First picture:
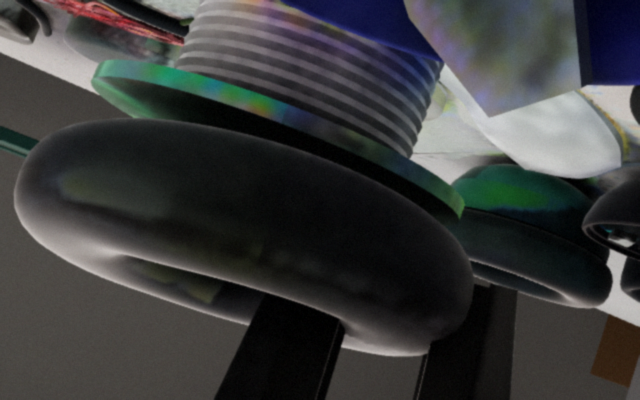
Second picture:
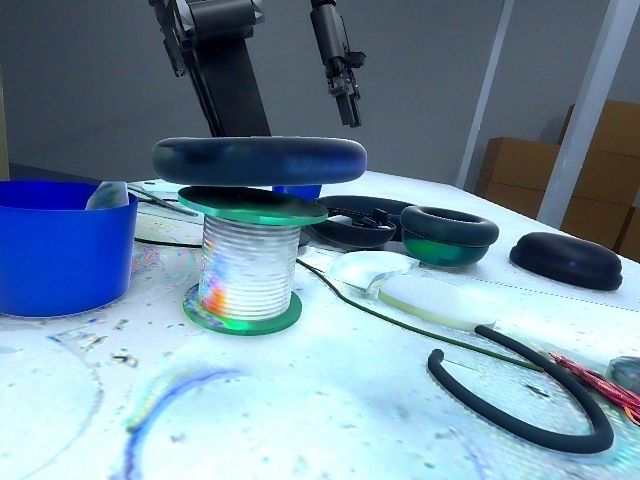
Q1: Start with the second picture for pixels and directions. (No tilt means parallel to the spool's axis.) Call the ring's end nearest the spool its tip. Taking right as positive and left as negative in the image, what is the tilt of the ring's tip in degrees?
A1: 8.9°
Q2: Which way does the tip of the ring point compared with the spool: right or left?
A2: Right
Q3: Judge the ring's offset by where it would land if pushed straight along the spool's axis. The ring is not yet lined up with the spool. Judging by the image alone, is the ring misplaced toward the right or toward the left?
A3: Toward the right
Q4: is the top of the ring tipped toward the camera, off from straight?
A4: no
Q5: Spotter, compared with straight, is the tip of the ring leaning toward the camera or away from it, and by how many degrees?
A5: Toward the camera, 3.4°
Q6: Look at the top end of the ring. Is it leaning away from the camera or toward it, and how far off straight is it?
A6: Away from the camera, 3.4 degrees
